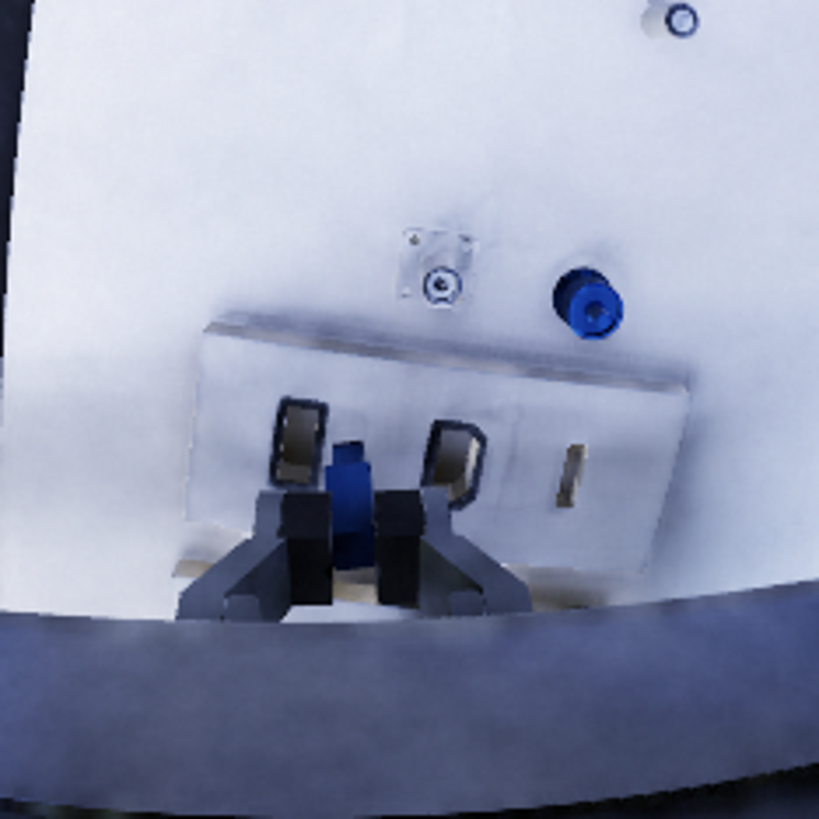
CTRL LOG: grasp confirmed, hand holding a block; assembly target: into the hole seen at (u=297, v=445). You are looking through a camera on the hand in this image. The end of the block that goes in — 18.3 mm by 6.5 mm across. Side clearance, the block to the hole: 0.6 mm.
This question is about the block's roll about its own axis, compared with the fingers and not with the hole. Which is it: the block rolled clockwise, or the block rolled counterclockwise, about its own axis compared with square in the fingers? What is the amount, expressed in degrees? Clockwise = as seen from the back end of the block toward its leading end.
7° counterclockwise

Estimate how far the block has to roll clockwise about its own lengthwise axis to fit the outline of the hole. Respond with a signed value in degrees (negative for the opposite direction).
16

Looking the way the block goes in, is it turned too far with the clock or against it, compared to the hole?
Against it

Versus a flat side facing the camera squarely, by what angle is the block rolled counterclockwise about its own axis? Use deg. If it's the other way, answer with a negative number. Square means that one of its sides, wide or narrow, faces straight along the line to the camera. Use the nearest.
8

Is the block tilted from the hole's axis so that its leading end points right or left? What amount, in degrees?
1° left

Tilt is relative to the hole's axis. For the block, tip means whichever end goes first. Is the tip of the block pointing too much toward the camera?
Yes

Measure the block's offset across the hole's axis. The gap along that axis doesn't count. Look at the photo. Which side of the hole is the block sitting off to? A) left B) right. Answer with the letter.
B
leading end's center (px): (353, 475)
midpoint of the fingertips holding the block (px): (353, 511)
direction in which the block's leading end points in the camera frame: [0.00, -0.30, 0.95]
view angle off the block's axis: 35°
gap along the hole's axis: 13.4 mm
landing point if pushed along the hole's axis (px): (354, 451)
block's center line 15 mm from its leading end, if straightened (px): (353, 506)
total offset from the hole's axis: 13.2 mm
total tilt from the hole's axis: 9°
